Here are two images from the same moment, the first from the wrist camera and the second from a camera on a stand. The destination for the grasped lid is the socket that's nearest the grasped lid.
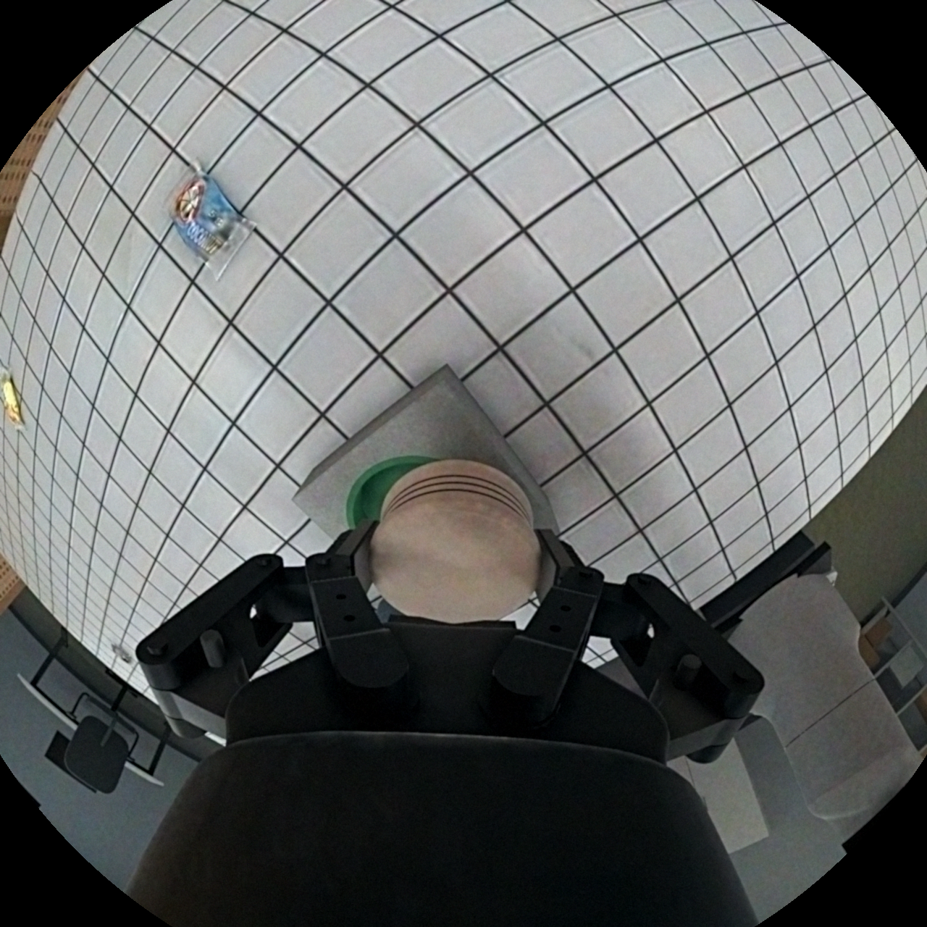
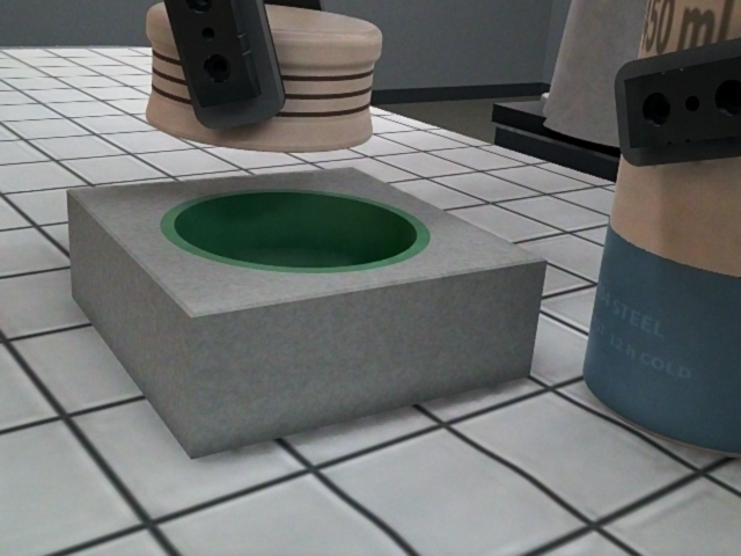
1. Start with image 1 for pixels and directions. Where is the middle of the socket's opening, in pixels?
[417, 522]
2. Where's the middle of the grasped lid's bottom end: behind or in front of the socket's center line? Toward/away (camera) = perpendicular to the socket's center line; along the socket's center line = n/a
In front
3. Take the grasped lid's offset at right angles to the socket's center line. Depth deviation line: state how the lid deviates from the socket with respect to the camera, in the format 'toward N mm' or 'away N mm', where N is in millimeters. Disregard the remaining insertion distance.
toward 17.2 mm
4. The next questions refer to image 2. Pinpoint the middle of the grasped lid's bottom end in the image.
[260, 124]
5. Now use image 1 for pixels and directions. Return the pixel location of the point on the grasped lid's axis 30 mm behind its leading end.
[454, 577]
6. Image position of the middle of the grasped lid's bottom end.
[456, 526]
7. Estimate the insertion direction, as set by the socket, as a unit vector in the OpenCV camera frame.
[0.00, -0.46, 0.89]
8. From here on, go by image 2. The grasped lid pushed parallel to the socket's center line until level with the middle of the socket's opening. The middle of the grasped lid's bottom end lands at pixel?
[258, 200]
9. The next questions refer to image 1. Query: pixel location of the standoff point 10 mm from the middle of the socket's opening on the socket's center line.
[415, 534]
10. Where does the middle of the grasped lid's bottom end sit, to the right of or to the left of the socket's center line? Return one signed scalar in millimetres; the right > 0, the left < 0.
18.1
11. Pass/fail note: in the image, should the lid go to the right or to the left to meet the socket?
To the left
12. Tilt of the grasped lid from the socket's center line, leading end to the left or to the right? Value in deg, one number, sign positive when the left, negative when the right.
-1
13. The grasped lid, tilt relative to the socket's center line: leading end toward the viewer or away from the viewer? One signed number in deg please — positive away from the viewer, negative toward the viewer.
-2
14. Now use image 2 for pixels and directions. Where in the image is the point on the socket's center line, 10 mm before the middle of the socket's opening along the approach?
[298, 190]
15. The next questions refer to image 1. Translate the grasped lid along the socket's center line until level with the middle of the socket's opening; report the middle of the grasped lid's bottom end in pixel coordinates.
[457, 497]
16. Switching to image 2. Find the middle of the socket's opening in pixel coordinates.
[297, 225]
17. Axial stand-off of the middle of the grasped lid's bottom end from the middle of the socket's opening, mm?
23.0 mm
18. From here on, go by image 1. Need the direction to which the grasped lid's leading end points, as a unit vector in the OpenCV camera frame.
[0.01, -0.49, 0.87]
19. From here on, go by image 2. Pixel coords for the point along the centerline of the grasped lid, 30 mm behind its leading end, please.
[267, 17]
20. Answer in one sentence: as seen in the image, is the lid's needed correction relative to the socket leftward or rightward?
Its needed correction is rightward.
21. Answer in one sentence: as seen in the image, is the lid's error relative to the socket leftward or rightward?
Its error is leftward.
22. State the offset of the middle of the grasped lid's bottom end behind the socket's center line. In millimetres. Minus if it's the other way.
22.3
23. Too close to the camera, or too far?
Too far.
